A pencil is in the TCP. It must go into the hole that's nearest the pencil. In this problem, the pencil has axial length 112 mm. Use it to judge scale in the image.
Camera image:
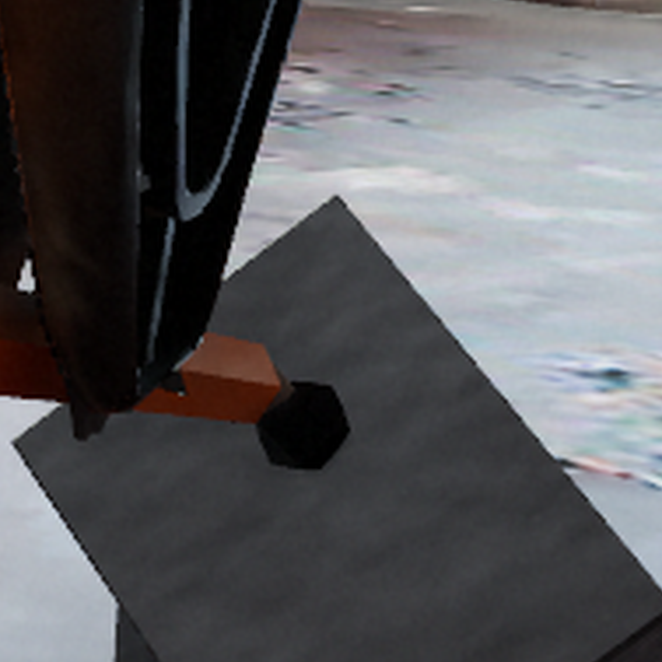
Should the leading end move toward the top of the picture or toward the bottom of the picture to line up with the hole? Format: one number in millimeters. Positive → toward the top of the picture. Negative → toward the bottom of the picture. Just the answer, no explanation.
0.5
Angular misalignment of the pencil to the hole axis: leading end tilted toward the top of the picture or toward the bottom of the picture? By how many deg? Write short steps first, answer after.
Leading end at [296, 391]
50 mm back along its center line: [85, 356]
If it were straight, that would be at [151, 220]
The difference has a component of 124.0 px toward the bottom of the picture
At about 13.6 px/mm, that's 124.0 / 13.6 = 9.1 mm
Its rear end leans asin(9.1 / 50) = 10° that way, so its leading end points toward the top of the picture
Answer: Up, 10 deg
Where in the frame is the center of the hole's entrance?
[301, 425]
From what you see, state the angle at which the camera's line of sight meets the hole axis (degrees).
17 deg
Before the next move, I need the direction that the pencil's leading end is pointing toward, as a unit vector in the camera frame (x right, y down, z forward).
[0.42, 0.12, 0.90]
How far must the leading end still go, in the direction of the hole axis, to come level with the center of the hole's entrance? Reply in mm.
15.1 mm
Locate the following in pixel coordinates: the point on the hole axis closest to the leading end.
[269, 389]
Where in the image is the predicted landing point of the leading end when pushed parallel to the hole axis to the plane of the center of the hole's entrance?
[327, 427]
